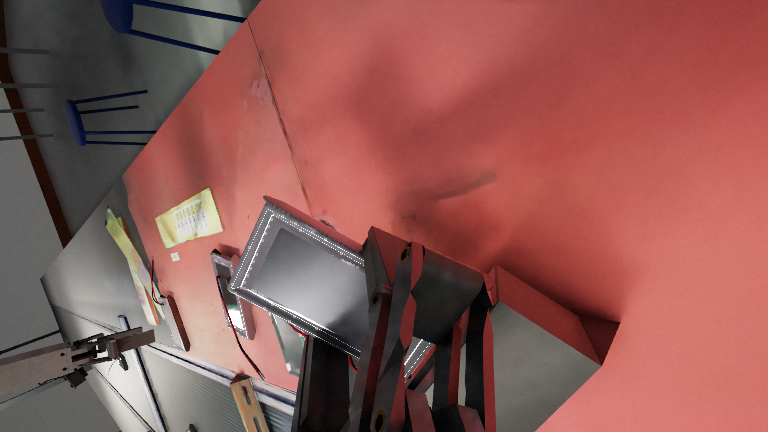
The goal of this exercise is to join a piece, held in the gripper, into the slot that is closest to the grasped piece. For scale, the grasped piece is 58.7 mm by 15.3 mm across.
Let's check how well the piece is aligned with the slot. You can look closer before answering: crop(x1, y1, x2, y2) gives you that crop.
crop(200, 52, 580, 432)
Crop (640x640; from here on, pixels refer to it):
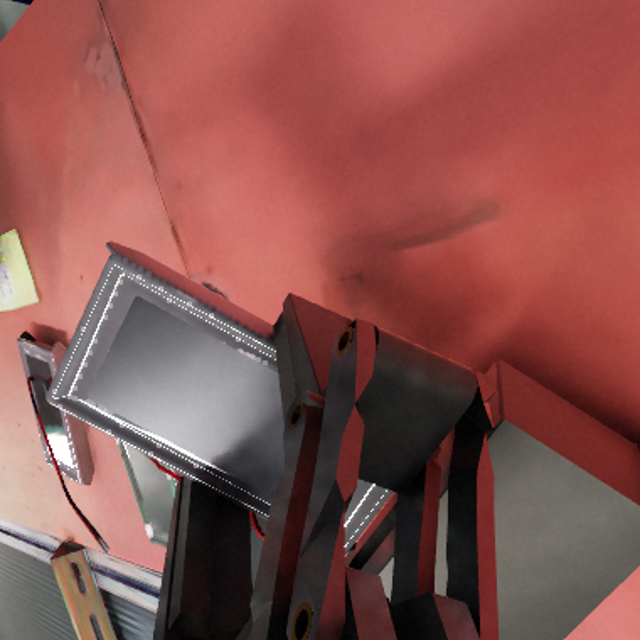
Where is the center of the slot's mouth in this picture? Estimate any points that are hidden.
[388, 523]
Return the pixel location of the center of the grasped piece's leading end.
[397, 492]
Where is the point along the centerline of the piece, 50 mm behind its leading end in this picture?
[263, 419]
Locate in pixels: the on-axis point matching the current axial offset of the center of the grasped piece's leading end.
[382, 519]
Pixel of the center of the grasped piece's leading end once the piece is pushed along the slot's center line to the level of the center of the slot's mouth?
[403, 496]
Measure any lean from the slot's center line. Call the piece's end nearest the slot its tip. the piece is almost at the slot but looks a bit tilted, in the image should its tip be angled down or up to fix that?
its tip should be angled down.
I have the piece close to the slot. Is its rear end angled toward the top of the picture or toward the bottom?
Bottom
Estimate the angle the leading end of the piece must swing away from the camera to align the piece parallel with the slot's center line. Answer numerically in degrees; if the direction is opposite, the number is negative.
-7.9
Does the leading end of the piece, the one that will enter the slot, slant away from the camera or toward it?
away
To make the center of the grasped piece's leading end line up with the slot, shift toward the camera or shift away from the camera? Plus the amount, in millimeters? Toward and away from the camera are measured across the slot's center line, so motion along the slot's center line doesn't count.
Can't tell exactly from this view: somewhere between 6.0 mm toward and 4.0 mm away. A closer look or another angle would help.
